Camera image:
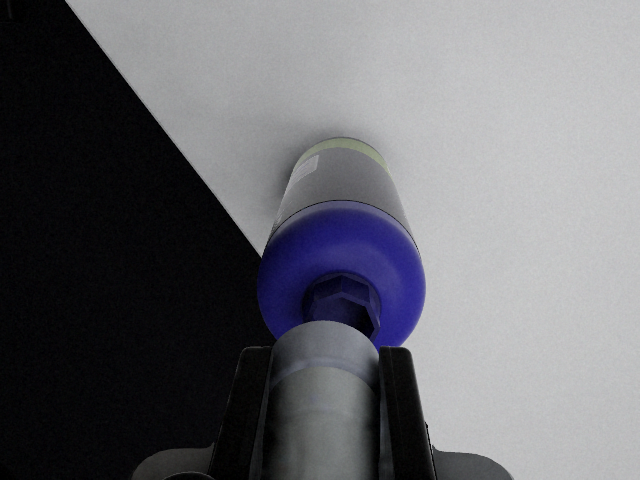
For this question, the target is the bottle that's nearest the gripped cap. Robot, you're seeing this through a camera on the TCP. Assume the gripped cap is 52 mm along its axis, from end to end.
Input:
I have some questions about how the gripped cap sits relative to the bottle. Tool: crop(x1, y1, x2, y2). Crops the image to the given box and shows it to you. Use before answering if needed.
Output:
crop(150, 180, 450, 480)
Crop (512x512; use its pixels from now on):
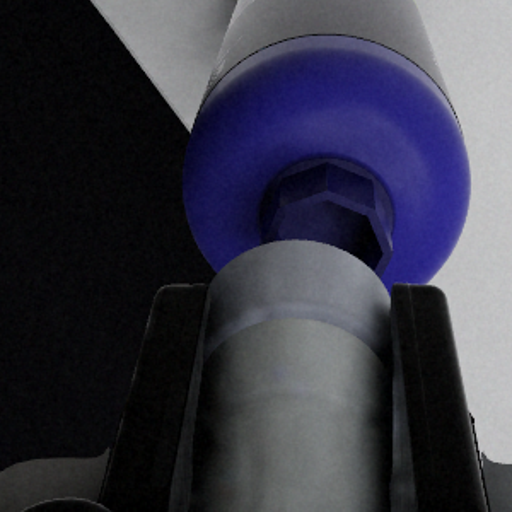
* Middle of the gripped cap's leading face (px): (297, 321)
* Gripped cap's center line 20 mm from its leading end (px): (292, 428)
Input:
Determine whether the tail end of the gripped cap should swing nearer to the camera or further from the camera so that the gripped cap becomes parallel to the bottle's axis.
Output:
Nearer
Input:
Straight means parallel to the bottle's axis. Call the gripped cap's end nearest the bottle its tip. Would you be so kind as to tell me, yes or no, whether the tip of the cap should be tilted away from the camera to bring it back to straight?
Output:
Yes
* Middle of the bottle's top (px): (325, 251)
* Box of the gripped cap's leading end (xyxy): [200, 237, 394, 398]
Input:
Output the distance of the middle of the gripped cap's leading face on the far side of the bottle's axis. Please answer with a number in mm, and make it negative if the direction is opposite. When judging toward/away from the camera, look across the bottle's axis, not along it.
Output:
0
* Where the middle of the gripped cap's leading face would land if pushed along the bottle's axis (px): (301, 247)
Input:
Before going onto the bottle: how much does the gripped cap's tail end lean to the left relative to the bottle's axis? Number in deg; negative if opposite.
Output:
-0.3
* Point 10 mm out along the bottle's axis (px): (325, 284)
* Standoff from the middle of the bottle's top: 21 mm
